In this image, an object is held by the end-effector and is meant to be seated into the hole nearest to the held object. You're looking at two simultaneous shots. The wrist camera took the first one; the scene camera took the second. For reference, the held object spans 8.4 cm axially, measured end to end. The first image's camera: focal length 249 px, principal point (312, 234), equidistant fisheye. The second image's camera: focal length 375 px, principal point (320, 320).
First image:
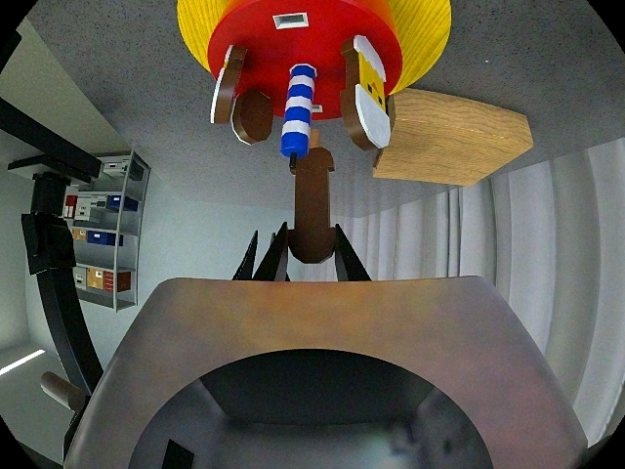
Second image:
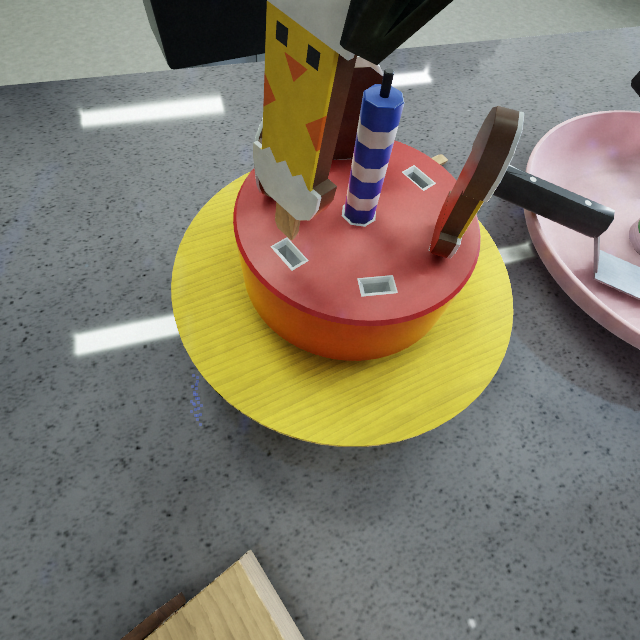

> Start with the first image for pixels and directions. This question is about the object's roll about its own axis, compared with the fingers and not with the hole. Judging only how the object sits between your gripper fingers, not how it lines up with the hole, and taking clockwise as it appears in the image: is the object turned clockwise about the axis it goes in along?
No
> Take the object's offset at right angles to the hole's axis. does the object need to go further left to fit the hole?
yes
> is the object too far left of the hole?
no
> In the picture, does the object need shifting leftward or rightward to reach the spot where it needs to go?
It needs shifting leftward.
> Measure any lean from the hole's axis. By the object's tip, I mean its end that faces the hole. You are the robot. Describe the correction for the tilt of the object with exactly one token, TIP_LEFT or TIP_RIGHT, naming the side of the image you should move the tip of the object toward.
TIP_RIGHT
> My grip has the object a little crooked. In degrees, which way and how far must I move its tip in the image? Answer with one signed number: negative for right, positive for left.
-3°
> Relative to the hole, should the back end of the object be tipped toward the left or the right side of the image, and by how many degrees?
Toward the left side, 3 degrees
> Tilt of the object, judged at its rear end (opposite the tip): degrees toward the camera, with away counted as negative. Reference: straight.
5°
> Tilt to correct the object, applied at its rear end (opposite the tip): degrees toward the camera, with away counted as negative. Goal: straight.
-5°
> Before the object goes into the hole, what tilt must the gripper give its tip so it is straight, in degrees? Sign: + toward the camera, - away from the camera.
+5°
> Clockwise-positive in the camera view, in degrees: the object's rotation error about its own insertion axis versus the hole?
-7°
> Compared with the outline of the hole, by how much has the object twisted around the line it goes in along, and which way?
Anticlockwise, 7°.
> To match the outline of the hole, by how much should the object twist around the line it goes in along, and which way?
Clockwise, 7°.
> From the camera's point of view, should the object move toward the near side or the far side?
Toward the near side.
